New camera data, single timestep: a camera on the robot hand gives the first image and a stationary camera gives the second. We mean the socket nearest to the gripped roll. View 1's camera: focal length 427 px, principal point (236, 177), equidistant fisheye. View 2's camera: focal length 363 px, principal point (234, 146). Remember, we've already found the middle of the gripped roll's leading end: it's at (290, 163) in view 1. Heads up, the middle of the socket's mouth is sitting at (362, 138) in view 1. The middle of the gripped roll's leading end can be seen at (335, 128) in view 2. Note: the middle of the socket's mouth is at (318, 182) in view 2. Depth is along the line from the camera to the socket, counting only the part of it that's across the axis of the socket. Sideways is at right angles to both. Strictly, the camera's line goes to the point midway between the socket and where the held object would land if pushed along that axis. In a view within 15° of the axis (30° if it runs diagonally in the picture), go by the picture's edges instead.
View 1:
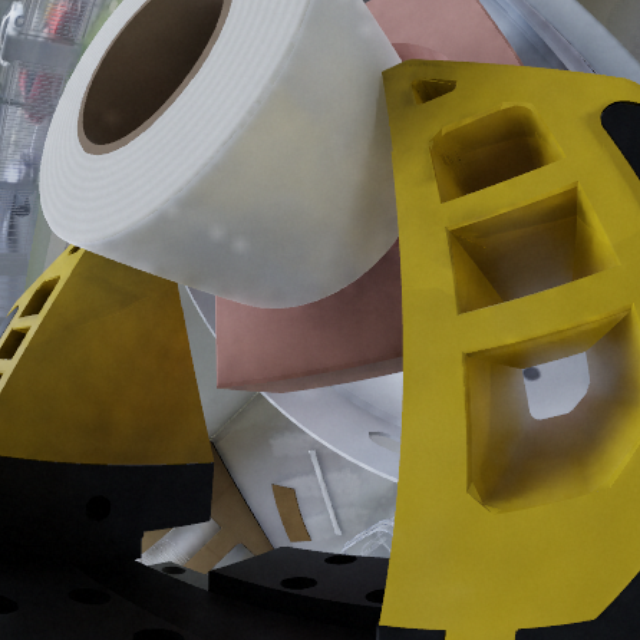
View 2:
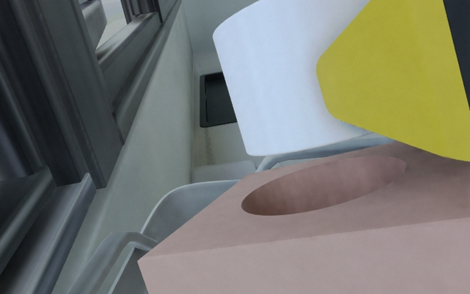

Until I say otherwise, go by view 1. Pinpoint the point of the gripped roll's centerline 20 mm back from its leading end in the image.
(232, 118)
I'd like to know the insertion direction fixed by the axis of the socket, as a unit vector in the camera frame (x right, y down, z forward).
[0.64, 0.41, 0.65]
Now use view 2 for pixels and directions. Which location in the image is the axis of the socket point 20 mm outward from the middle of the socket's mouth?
(304, 134)
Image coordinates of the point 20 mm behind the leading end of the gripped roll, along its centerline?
(320, 72)
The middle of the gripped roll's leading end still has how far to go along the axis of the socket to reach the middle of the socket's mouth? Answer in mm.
20.8 mm
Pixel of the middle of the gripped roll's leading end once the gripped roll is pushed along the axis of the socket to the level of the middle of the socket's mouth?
(351, 184)
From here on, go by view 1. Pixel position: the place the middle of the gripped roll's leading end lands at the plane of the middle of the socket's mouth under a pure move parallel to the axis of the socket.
(334, 199)
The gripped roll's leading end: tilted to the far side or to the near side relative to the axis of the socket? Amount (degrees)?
1° to the far side
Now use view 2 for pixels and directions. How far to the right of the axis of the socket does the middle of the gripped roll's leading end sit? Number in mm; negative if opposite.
11.2
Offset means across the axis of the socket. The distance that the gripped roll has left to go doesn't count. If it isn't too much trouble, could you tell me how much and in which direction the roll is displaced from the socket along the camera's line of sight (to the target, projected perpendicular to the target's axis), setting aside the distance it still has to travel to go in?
14.0 mm toward the camera
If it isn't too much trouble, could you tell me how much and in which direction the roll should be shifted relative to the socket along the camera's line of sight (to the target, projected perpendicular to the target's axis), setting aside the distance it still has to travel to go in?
14.0 mm away from the camera
